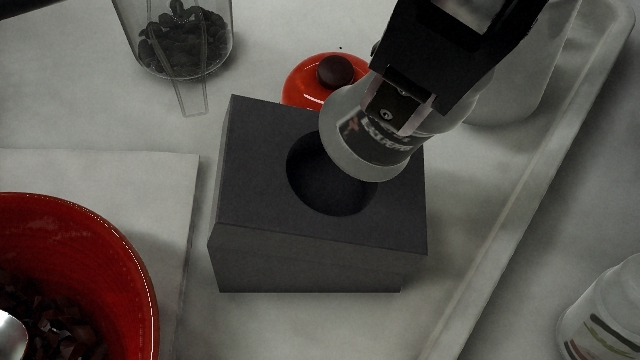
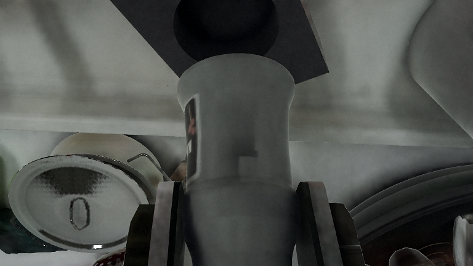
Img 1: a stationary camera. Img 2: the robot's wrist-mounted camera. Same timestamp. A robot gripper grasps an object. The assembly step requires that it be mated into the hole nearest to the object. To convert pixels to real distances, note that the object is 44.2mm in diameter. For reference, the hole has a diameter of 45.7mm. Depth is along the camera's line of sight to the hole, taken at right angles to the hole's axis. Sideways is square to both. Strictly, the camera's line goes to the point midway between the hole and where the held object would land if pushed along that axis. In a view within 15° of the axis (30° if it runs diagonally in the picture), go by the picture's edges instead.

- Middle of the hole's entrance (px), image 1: (332, 171)
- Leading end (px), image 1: (364, 134)
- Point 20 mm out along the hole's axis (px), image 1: (346, 151)
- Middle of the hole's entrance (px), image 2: (226, 28)
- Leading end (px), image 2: (235, 90)
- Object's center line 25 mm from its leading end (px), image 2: (238, 150)
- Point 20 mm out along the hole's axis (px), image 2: (227, 60)
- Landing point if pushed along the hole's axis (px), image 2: (233, 33)
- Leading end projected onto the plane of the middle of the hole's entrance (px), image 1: (339, 170)
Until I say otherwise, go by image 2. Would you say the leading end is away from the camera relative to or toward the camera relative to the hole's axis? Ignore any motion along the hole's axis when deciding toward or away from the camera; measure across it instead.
Away
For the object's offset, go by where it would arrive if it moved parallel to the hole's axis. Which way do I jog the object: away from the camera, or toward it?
toward
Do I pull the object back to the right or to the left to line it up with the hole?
left
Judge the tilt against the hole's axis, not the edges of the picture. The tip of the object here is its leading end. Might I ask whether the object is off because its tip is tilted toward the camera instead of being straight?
Yes
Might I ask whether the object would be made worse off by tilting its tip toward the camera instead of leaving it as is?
Yes
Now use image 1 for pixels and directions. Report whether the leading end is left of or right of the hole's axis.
Right
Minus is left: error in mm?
2 mm
